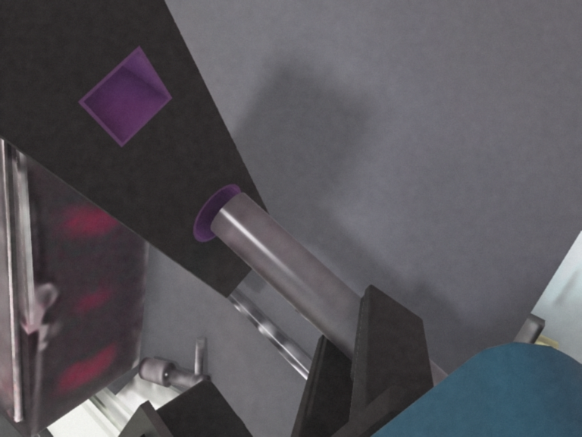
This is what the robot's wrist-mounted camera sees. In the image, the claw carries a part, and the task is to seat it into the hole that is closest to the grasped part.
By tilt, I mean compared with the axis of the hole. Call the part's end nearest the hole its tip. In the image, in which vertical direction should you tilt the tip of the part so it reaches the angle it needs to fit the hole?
Down
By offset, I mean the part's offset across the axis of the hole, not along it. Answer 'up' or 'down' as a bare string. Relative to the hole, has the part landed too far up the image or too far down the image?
up
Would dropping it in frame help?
Yes
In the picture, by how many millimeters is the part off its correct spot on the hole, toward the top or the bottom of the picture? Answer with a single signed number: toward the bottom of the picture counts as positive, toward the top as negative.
-3 mm
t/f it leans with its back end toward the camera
false
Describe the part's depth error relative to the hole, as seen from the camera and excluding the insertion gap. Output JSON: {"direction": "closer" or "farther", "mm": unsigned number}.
{"direction": "closer", "mm": 3}
